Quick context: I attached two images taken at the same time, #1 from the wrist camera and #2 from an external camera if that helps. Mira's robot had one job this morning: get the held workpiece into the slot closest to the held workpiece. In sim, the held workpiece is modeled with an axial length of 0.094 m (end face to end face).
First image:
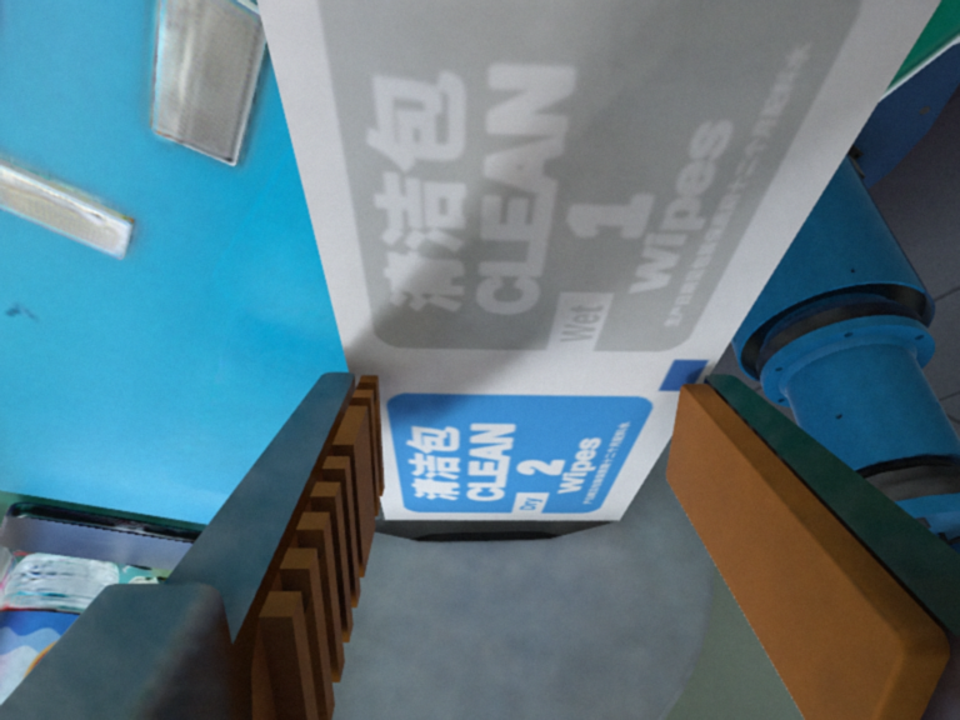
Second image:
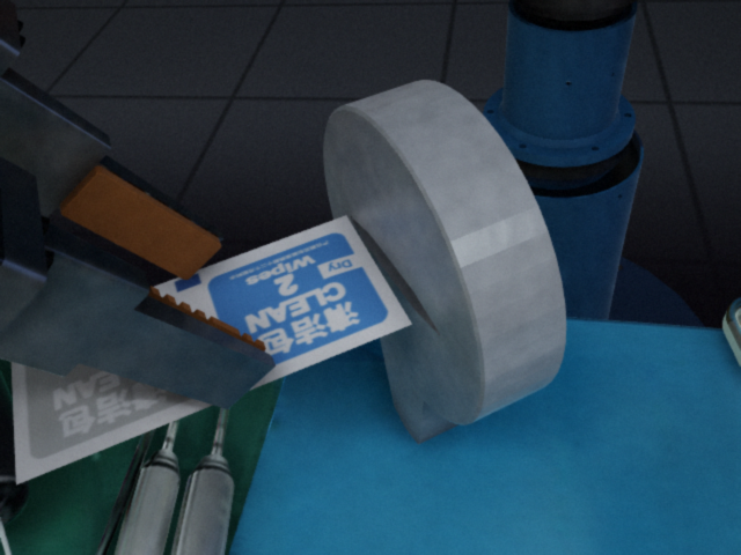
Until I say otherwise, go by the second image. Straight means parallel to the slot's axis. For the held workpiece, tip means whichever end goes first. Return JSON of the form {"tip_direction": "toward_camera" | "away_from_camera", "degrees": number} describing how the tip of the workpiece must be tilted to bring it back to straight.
{"tip_direction": "away_from_camera", "degrees": 5}

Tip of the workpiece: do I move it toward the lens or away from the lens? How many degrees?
Away from the lens, 5°

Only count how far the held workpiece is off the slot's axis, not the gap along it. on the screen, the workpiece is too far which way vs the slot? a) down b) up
b

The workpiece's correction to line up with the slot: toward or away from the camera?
Toward

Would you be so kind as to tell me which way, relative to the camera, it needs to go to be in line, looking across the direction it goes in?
Toward the camera

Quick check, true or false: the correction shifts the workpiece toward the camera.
True
